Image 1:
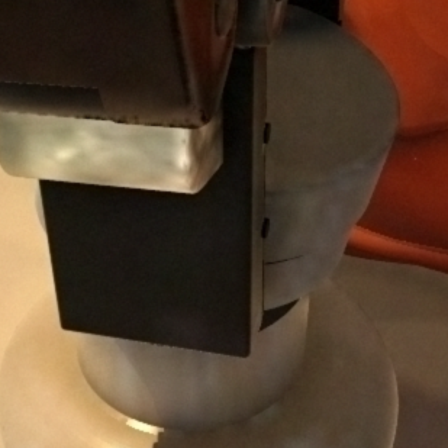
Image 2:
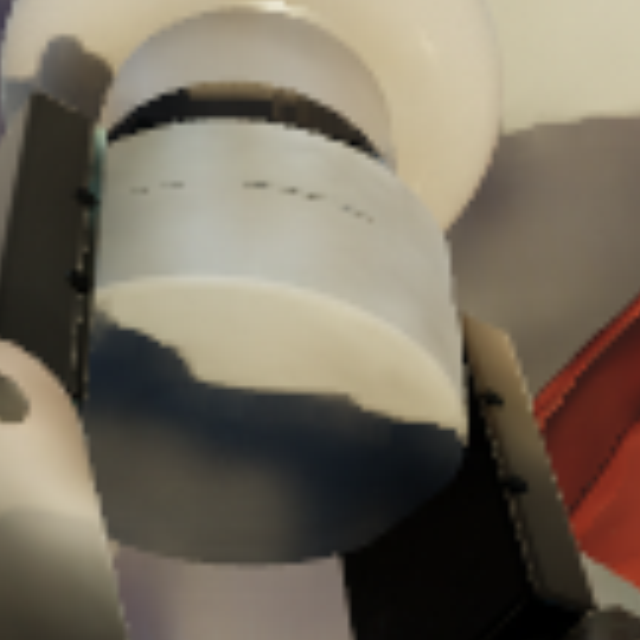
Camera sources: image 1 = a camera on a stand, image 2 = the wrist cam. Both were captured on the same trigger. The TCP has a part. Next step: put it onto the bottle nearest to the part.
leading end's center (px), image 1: (188, 203)
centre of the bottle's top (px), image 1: (186, 256)
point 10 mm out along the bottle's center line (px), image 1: (184, 198)
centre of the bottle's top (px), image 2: (237, 223)
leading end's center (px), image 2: (239, 279)
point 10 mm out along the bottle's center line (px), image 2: (231, 283)
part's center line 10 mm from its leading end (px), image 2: (231, 362)
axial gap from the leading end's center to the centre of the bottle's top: 0.85 cm
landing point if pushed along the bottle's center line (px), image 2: (244, 229)
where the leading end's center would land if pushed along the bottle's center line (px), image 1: (189, 252)
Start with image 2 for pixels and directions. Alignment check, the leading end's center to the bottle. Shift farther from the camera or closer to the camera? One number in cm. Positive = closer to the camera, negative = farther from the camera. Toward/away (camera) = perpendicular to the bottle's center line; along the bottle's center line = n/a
0.06
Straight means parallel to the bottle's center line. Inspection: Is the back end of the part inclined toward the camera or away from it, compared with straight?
The back end is inclined 11° away from the camera.
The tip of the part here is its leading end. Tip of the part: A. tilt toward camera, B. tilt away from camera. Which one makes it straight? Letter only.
B
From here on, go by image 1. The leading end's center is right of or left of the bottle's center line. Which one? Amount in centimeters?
0.04 cm right
